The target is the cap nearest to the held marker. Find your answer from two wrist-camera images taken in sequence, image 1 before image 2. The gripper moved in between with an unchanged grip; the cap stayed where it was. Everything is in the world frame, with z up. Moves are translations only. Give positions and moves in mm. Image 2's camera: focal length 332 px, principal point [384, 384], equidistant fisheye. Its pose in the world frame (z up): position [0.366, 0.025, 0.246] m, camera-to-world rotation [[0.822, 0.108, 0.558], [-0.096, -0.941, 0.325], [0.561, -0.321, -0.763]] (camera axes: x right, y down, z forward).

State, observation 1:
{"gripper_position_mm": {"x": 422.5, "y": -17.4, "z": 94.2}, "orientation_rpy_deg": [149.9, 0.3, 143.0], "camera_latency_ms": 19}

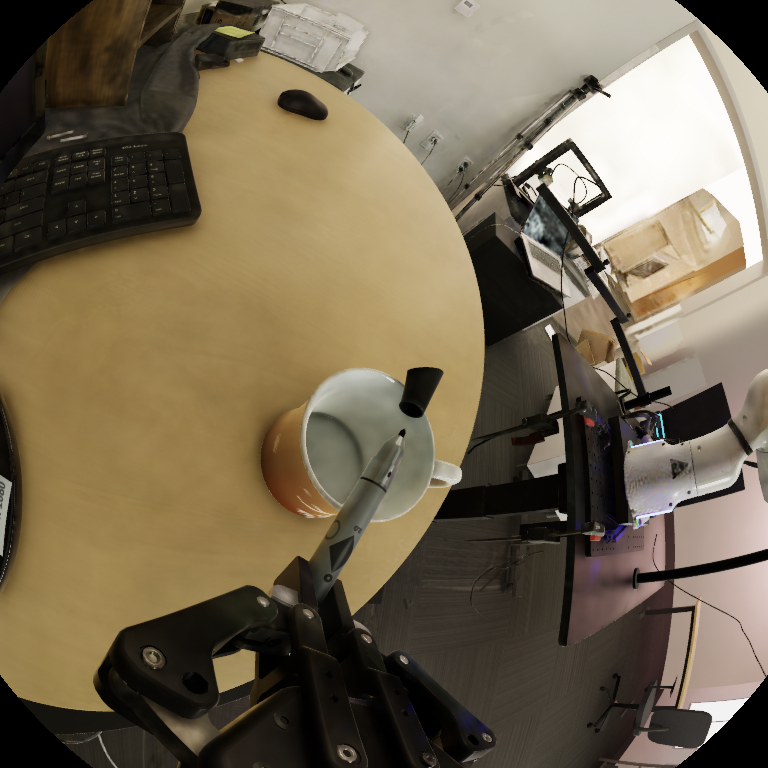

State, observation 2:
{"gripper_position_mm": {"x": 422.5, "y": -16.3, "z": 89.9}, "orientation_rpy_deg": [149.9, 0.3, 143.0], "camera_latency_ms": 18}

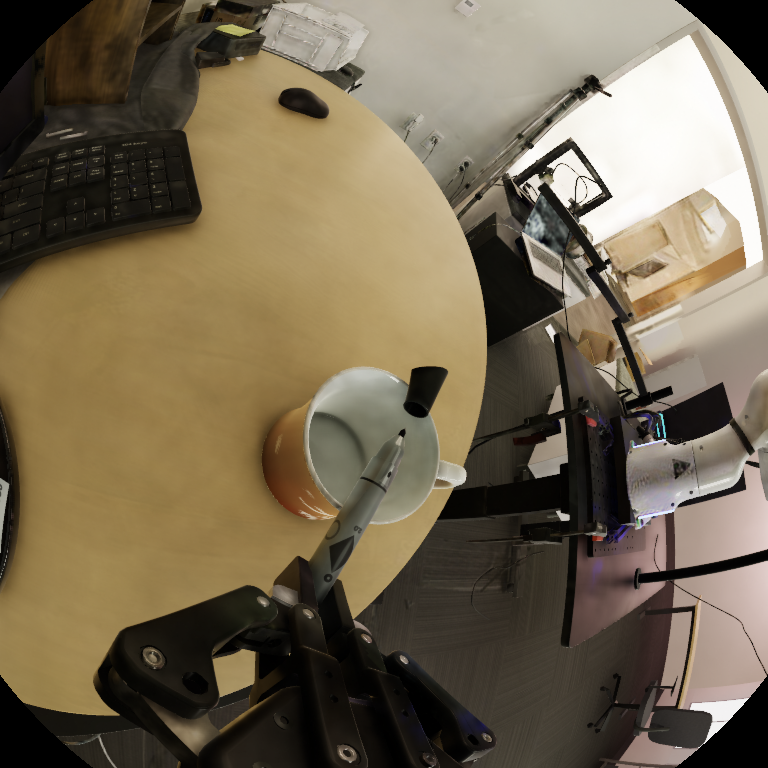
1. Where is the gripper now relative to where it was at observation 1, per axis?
{"x": 0.0, "y": 1.1, "z": -4.3}

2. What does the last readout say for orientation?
[149.9, 0.3, 143.0]

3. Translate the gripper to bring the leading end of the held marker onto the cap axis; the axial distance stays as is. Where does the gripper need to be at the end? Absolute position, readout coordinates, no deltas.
{"x": 426.4, "y": -19.1, "z": 81.7}

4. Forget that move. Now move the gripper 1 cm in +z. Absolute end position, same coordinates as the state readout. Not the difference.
{"x": 422.5, "y": -16.3, "z": 99.9}
